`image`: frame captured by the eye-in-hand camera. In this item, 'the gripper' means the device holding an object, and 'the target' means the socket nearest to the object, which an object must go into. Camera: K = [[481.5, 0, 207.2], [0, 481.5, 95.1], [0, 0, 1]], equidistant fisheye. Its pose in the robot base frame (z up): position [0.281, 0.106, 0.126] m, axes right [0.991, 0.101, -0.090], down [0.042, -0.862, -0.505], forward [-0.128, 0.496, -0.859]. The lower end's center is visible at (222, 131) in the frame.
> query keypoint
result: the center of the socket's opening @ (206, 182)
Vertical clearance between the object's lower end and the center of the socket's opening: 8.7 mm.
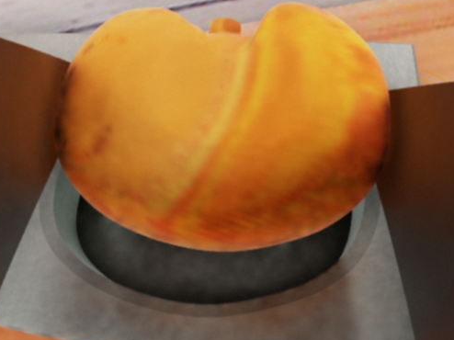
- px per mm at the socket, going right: 4.7
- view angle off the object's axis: 12 degrees
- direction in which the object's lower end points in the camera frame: [-0.02, 0.28, 0.96]
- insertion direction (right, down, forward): [0.09, 0.50, 0.86]
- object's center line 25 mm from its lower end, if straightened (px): (212, 61)
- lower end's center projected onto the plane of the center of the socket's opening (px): (225, 149)

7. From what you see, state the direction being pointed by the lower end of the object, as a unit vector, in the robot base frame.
[-0.13, 0.23, -0.96]

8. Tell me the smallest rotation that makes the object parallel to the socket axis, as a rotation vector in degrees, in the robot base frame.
[-13, -7, 0]

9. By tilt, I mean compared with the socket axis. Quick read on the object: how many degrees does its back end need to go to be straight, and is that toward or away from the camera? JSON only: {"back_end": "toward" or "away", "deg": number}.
{"back_end": "away", "deg": 15}

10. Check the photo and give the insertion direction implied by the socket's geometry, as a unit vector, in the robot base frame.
[0.00, 0.00, -1.00]

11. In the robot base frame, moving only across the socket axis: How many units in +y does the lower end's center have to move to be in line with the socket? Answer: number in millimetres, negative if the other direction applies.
-8

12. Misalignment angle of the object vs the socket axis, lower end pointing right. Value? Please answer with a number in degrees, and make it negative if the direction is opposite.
-3

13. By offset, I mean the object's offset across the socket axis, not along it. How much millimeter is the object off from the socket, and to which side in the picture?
5 mm to the right

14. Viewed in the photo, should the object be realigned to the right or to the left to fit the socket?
Left

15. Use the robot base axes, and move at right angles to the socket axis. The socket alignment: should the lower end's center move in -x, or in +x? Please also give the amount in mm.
-x, 3 mm

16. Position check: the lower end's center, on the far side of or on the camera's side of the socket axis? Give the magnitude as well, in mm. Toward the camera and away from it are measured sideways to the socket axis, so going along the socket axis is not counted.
far side, 7 mm
